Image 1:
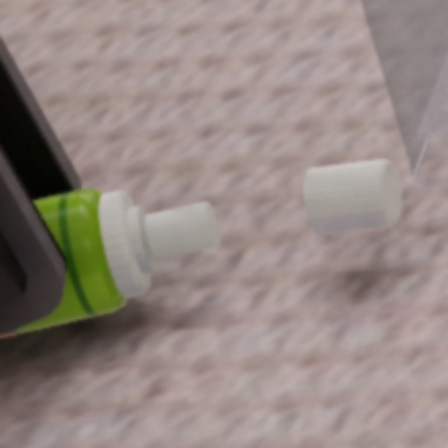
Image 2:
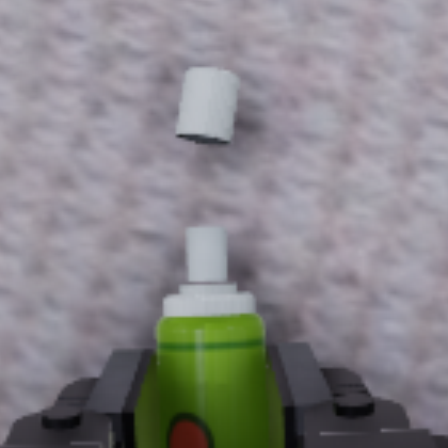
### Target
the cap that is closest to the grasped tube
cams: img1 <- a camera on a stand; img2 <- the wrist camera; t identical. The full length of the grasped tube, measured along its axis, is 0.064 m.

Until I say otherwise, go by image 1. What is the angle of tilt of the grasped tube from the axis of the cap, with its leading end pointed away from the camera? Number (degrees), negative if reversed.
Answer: 9
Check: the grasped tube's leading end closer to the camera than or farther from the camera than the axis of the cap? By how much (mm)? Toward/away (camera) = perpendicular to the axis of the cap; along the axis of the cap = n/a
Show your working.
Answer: Image 1: leading end at [212, 223], cap at [315, 201]
Image 2: leading end at [206, 227], cap at [203, 139]
Let g be the gap along the axis, d the offset away from image 1's camera, and s the offset downward in image 1
s ≈ 1.3 mm
In image 1 it looks 14.4 mm out along the axis: 0.95 g - 0.31 d = 14.4
In image 2 it looks 2.6 mm across the axis (right is positive): -0.87 d + 0.49 s = 2.6
Solving: g = 14.4 mm, d = -2.3 mm
Answer: closer, 2.3 mm
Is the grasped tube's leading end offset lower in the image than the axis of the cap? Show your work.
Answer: Leading end at [212, 223], cap at [315, 201]
Gap along the axis ≈ 14.4 mm
Pushed straight in, it lands at [311, 211]
Its miss has a component of 9.3 px down in the image
Scale that way ≈ 7.28 px/mm
Offset = 9.3 / 7.28 = 1.3 mm
Answer: yes
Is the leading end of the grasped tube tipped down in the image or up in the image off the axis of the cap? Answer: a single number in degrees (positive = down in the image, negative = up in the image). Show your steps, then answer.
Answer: Leading end at [212, 223]
20 mm back along its center line: [74, 255]
If it were straight, that would be at [78, 240]
The difference has a component of 14.6 px down in the image
At about 7.19 px/mm, that's 14.6 / 7.19 = 2.0 mm
Its tail end leans asin(2.0 / 20) = 6° that way, so its leading end points up in the image
Answer: -6
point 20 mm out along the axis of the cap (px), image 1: [179, 218]
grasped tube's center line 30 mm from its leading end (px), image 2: [213, 409]
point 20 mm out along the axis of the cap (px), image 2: [185, 258]
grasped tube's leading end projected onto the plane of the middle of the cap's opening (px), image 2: [218, 141]
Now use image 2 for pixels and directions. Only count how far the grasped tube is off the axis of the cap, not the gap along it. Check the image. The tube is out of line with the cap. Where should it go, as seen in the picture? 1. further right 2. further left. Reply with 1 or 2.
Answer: 2
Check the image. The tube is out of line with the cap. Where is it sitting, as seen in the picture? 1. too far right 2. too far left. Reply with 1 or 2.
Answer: 1
